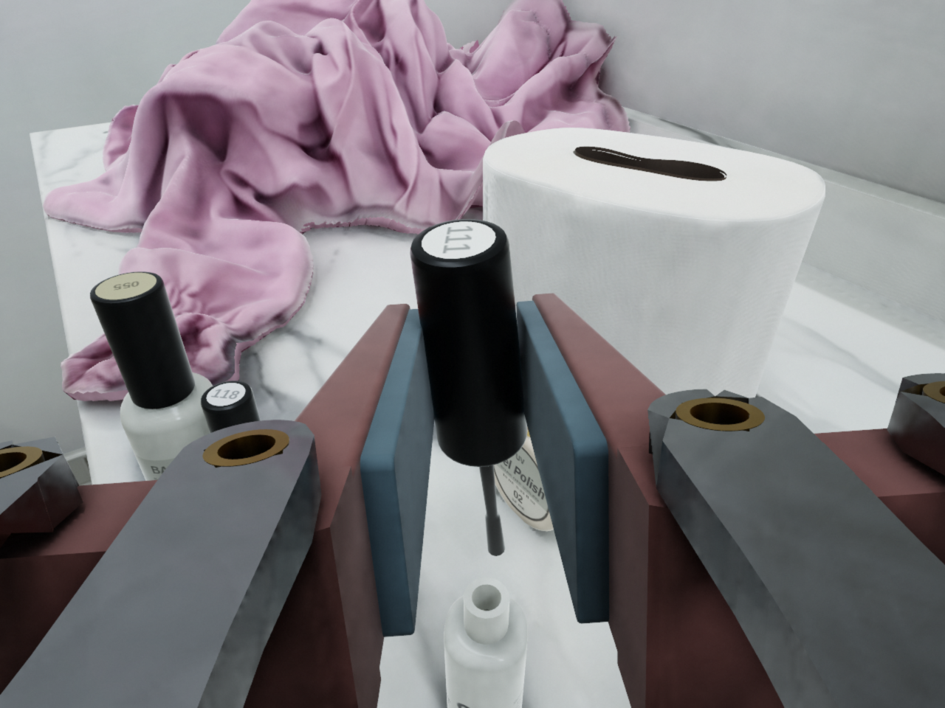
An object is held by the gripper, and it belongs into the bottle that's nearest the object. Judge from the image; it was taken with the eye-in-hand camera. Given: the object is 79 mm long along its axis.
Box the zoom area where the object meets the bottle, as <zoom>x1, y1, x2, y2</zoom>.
<zoom>400, 400, 620, 620</zoom>
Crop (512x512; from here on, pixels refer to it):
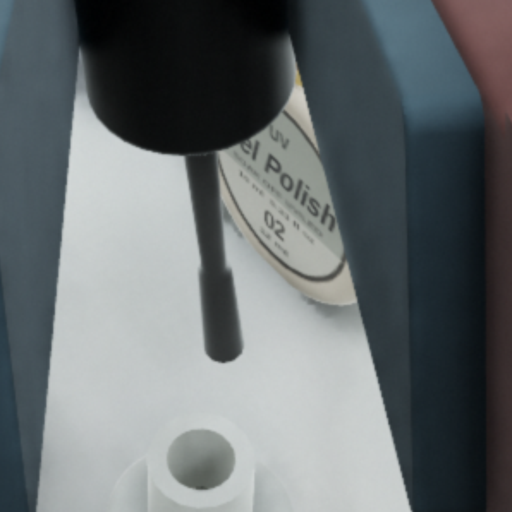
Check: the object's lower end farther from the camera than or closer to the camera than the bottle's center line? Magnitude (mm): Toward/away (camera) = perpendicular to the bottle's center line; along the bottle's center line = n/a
Farther, 0.4 mm
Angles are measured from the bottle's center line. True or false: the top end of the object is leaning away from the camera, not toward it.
False
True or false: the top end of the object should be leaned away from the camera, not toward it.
True
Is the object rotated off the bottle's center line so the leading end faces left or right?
Right
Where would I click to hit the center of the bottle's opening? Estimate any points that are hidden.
(201, 458)
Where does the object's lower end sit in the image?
(223, 345)
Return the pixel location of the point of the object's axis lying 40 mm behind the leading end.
(188, 57)
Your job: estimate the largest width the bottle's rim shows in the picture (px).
69 px
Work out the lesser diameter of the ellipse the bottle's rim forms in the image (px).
61 px
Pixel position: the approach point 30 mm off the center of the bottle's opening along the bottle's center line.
(204, 264)
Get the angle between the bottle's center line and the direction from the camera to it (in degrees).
34°
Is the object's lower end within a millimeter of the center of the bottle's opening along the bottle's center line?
No
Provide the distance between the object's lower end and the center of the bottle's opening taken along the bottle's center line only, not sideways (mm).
18.0 mm
